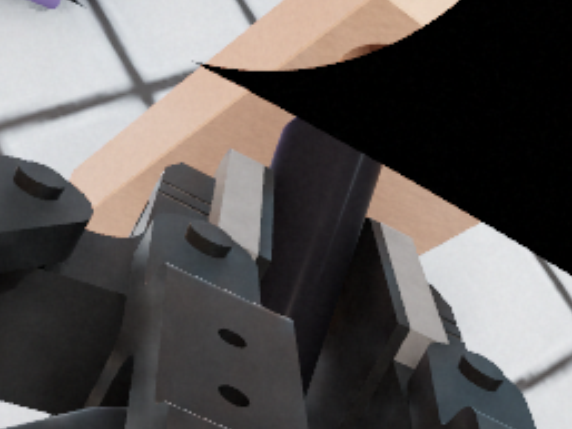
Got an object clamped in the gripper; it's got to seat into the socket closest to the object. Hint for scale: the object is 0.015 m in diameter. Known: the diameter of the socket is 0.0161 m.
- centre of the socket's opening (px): (388,83)
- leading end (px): (332,147)
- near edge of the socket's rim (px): (398,46)
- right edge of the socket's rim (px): (441,98)
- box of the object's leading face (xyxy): [281, 112, 383, 180]
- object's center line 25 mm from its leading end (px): (280,299)
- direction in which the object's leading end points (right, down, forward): [0.27, -0.69, 0.67]
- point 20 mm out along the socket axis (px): (361,188)
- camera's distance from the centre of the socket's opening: 18.5 cm
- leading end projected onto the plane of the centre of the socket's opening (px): (349,87)
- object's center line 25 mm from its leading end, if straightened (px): (291,293)

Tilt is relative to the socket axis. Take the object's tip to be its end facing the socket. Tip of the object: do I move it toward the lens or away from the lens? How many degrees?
Away from the lens, 5°

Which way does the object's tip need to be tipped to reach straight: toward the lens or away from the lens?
Away from the lens, by 5°.

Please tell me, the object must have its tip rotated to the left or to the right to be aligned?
To the left.

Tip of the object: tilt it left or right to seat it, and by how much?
Left by 3°

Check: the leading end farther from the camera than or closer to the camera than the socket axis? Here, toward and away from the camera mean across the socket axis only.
farther

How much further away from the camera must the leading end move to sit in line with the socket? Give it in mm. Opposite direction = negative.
-2.9

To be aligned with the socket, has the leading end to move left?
no

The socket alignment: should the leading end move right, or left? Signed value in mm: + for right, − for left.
+5.4
